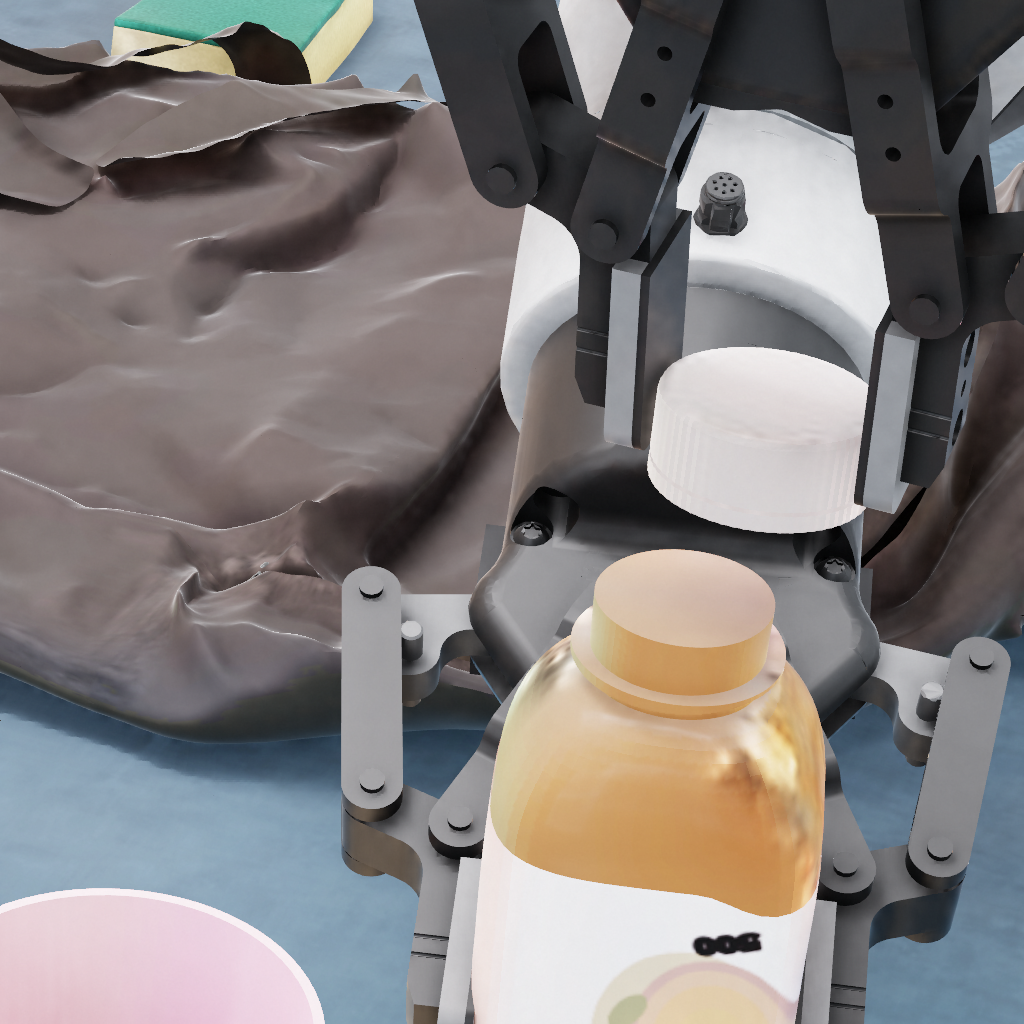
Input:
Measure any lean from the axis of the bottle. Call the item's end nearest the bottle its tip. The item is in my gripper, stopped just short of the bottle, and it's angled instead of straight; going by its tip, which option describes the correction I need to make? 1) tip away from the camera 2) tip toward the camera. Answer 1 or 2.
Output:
1

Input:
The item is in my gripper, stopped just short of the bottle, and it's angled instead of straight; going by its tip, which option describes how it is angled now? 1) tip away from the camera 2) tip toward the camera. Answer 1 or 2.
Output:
2

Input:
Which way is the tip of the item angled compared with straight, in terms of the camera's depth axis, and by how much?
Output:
Toward the camera, 4°

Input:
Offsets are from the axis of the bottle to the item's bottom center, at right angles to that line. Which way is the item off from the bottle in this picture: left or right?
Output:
right

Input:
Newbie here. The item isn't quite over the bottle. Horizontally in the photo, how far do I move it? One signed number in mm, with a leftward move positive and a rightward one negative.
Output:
+10.1 mm
